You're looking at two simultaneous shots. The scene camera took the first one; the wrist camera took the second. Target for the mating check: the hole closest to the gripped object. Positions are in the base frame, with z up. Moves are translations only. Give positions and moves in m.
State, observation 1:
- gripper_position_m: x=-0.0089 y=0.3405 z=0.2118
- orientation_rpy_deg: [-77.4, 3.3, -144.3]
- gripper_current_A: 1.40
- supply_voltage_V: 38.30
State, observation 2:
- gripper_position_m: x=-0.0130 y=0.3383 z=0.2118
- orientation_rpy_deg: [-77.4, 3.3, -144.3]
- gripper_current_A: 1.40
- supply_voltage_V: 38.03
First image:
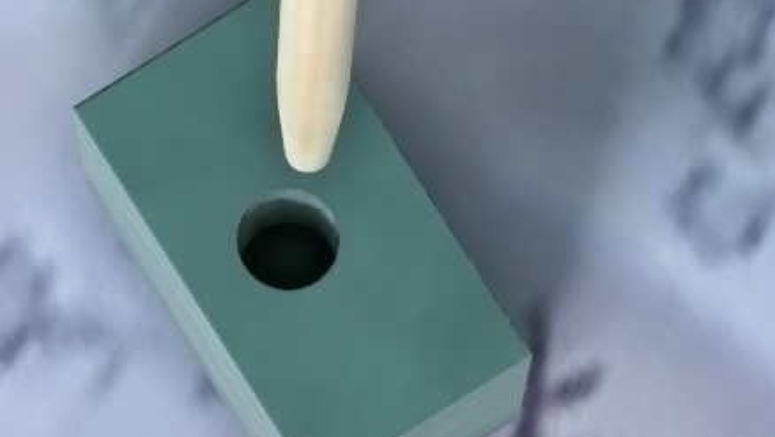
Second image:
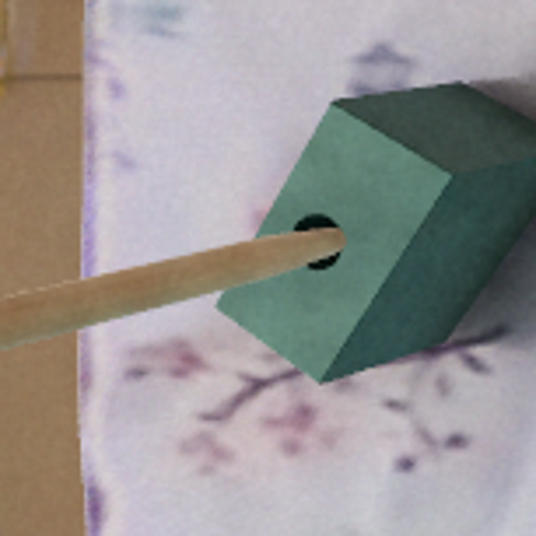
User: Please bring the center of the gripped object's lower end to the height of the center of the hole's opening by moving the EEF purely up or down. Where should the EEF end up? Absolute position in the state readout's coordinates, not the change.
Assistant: x=-0.0130 y=0.3383 z=0.2060
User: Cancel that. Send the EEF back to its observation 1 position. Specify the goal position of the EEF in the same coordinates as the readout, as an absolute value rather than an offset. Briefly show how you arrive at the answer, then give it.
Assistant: Now at x=-0.0130 y=0.3383 z=0.2118
Move by x=0.0041 y=0.0022 z=0.0000
x: -0.0130 + 0.0041 = -0.0089
y: 0.3383 + 0.0022 = 0.3405
z: 0.2118 + 0.0000 = 0.2118
Answer: x=-0.0089 y=0.3405 z=0.2118
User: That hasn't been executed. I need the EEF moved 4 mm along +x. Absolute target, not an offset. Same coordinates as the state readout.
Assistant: x=-0.0090 y=0.3383 z=0.2118
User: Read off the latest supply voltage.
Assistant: 38.03 V
